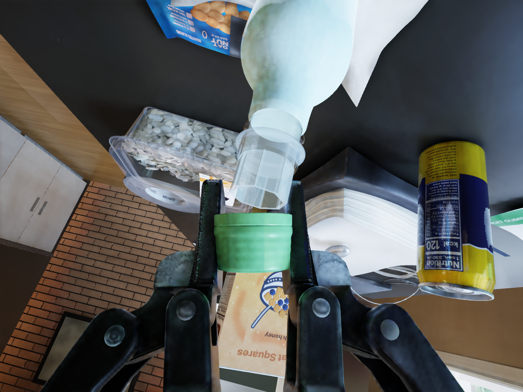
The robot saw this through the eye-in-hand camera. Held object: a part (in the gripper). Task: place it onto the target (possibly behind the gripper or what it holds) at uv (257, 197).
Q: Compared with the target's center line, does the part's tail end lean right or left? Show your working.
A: Leading end at (253, 215)
10 mm back along its center line: (253, 245)
If it were straight, that would be at (245, 243)
The difference has a component of 7.8 px right
At about 3.05 px/mm, that's 7.8 / 3.05 = 2.6 mm
Its tail end leans asin(2.6 / 10) = 15° that way, so its leading end points left
So: right
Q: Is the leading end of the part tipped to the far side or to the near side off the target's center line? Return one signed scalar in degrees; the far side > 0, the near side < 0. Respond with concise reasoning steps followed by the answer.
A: If it were straight, the part would be seen about 72° from end-on
It's seen about 87° from end-on
Its tail end leans 87 - 72 = 15° to the far side, so its leading end points to the near side
So: -15
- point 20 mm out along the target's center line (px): (242, 254)
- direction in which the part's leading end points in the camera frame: [-0.01, -0.99, 0.13]
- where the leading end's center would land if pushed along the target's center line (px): (257, 197)
